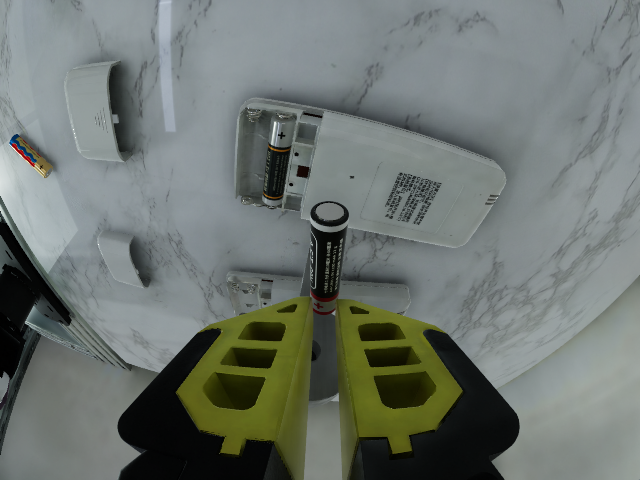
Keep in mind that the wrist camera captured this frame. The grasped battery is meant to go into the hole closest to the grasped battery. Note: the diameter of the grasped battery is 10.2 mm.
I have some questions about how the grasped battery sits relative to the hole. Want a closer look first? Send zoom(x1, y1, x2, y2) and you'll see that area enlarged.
zoom(250, 220, 410, 380)
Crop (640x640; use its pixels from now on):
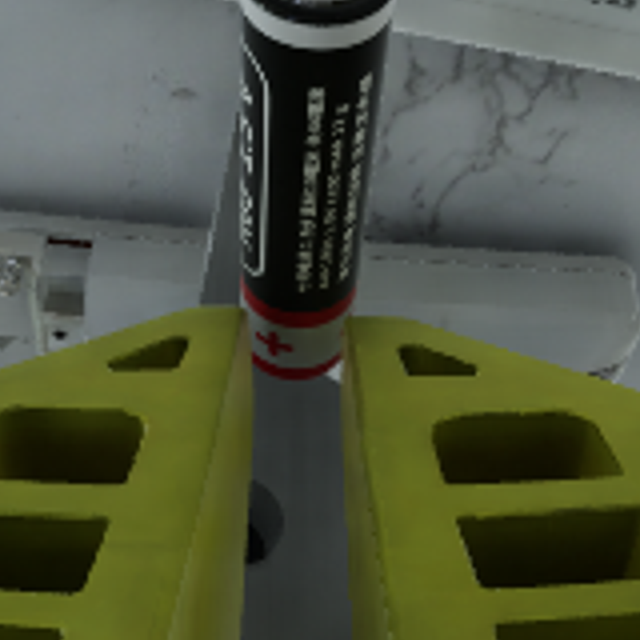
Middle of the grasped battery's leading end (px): (294, 343)
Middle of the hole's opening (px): (234, 519)
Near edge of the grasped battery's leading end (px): (276, 386)
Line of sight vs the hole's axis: 25 degrees
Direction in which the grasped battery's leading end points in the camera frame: [-0.03, 0.72, 0.70]
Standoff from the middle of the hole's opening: 28 mm
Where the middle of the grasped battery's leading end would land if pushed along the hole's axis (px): (241, 472)
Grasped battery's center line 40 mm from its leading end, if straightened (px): (417, 30)

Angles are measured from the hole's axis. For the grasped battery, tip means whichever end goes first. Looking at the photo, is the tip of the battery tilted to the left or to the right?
To the right.

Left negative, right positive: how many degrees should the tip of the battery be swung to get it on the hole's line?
-10°

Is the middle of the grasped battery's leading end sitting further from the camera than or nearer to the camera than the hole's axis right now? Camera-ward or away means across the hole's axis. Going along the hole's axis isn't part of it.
Further

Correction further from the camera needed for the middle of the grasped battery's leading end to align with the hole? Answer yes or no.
No
